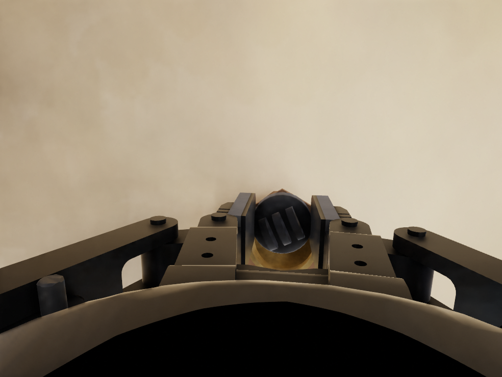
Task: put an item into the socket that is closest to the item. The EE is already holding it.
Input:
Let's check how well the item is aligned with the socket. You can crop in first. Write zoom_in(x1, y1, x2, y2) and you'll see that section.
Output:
zoom_in(210, 120, 390, 300)
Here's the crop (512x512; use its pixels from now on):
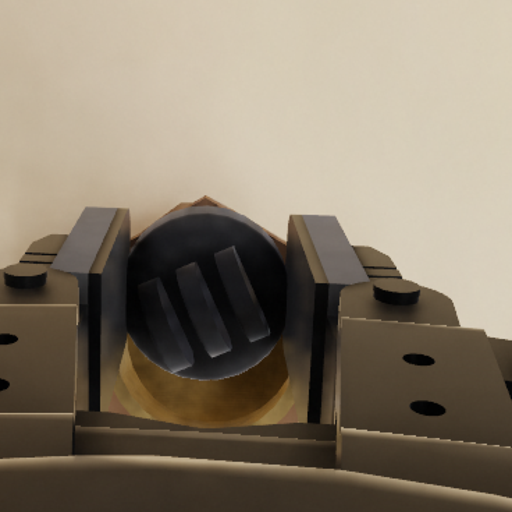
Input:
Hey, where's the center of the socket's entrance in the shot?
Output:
(204, 342)
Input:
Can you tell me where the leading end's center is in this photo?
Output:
(204, 285)
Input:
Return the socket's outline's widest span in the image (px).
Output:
187
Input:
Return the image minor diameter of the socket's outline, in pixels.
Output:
180
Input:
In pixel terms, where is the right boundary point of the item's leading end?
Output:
(287, 284)
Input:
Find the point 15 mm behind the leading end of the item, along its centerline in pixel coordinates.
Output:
(204, 311)
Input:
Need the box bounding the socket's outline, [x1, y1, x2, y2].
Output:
[115, 251, 296, 435]
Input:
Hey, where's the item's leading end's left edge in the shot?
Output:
(122, 286)
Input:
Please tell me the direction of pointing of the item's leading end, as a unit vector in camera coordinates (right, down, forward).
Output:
[0.10, -0.17, 0.98]
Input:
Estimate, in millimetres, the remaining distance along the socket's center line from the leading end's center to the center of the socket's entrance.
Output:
Can't tell exactly from nearly end-on: about 0 to 10 mm. A side view would help.
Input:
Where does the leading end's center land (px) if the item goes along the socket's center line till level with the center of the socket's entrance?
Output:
(206, 284)
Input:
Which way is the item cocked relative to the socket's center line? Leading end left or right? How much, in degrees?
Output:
5° left
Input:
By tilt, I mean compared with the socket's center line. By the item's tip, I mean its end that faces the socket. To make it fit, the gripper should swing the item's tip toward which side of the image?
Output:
Right
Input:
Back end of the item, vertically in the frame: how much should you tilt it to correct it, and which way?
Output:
12°, up
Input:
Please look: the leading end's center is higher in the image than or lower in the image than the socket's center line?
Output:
Higher
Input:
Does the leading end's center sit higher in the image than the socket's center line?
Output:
Yes
